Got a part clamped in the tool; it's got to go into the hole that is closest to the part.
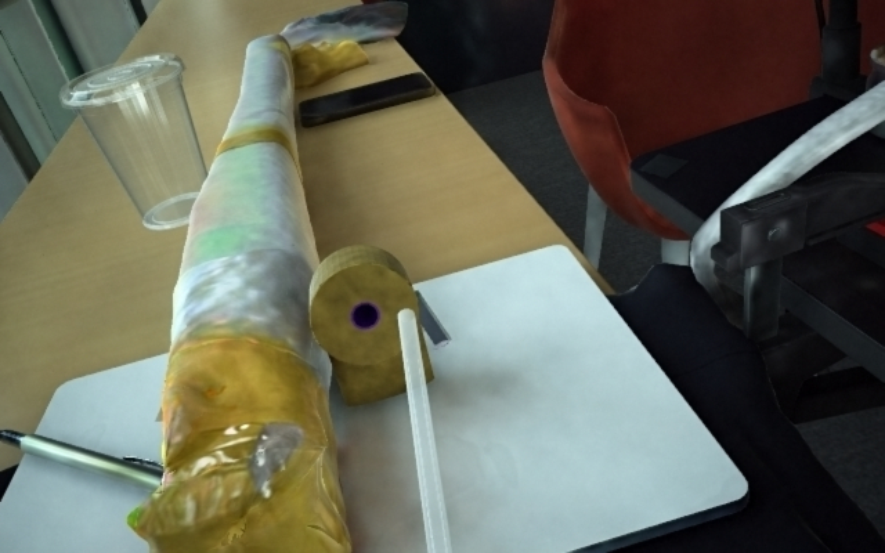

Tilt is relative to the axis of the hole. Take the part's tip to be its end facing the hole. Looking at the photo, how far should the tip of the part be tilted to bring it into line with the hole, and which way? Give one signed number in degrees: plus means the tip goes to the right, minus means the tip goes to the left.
-6°
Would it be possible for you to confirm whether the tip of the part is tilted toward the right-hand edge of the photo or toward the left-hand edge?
It is tilted toward the right-hand edge.
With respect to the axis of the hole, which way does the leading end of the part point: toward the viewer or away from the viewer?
toward
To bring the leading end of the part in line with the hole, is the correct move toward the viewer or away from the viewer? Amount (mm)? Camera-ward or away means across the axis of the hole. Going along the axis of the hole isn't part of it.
away, 9.2 mm
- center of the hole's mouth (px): (365, 316)
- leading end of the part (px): (406, 315)
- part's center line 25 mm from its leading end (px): (413, 366)
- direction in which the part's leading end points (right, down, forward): [-0.13, -0.59, 0.79]
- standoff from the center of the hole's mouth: 33.0 mm
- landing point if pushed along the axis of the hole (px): (395, 284)
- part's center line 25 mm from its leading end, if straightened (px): (416, 344)
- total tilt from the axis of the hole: 18°
